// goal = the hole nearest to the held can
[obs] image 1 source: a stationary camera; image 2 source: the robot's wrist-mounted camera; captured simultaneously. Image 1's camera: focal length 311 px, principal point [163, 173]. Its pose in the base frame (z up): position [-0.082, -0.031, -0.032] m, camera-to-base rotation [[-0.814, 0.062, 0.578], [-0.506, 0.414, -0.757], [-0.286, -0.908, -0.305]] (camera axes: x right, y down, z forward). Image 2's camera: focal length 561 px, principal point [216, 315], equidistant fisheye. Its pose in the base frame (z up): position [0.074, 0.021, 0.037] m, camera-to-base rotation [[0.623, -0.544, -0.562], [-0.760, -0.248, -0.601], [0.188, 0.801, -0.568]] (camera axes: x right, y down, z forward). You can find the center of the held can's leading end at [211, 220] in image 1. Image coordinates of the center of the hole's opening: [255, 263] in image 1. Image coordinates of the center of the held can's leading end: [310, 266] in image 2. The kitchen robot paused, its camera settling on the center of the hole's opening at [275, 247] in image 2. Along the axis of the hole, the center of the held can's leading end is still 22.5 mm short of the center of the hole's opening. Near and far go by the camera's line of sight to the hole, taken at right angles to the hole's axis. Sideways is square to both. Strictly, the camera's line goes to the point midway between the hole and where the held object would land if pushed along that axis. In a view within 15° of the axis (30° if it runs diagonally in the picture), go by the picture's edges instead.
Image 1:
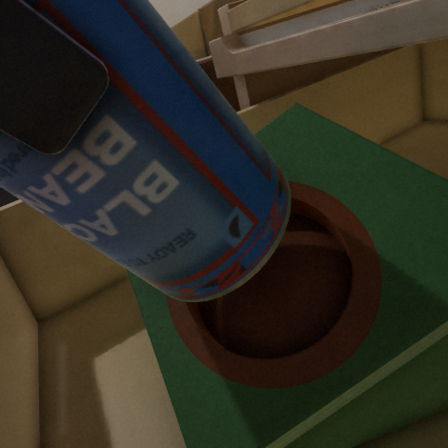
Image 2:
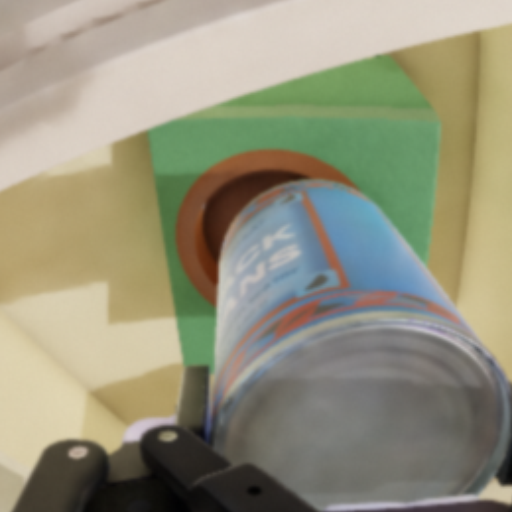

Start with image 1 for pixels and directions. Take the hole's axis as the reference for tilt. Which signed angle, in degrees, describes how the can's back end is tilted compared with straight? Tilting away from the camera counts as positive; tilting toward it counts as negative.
+10.9°
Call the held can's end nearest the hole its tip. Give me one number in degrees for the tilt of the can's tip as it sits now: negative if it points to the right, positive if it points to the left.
-7.5°
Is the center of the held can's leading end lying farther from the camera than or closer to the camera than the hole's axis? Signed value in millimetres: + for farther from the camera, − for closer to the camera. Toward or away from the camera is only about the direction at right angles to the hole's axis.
16.7
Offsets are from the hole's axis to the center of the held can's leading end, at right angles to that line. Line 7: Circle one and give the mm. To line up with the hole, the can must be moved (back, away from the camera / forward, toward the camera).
Forward, toward the camera, 16.7 mm
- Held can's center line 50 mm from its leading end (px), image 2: [329, 327]
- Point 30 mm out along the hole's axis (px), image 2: [267, 283]
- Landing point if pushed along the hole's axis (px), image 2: [313, 240]
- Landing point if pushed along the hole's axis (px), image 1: [229, 243]
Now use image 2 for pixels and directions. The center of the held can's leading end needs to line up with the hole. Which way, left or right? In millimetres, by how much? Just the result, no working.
Left, 15.8 mm
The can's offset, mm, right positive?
15.8 mm
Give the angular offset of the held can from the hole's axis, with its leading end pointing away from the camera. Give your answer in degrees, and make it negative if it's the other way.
9.3
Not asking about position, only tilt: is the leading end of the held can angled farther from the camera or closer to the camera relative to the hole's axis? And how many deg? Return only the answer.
Farther, 9.3°
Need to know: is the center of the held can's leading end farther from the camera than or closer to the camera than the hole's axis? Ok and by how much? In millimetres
Closer, 6.7 mm
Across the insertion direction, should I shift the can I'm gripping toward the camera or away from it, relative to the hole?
I should shift it away from the camera.
